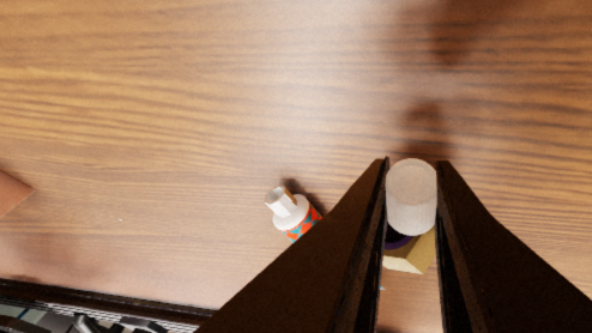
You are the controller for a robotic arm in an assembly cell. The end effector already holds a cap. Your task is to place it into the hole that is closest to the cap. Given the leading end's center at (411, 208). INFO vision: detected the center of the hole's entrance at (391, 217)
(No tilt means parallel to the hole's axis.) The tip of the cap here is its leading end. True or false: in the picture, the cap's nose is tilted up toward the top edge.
False

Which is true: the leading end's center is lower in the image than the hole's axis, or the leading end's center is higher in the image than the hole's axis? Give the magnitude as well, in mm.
Lower, 3.3 mm

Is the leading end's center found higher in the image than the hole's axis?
No

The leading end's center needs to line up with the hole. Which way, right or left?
Left

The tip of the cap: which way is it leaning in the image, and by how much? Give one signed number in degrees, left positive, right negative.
16°

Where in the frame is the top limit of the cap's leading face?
(410, 183)

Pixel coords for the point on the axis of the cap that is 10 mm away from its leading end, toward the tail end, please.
(411, 193)

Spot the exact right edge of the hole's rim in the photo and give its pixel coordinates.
(414, 214)

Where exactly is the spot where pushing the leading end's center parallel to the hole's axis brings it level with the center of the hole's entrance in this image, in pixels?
(421, 222)

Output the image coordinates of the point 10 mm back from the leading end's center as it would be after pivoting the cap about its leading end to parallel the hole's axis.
(403, 196)
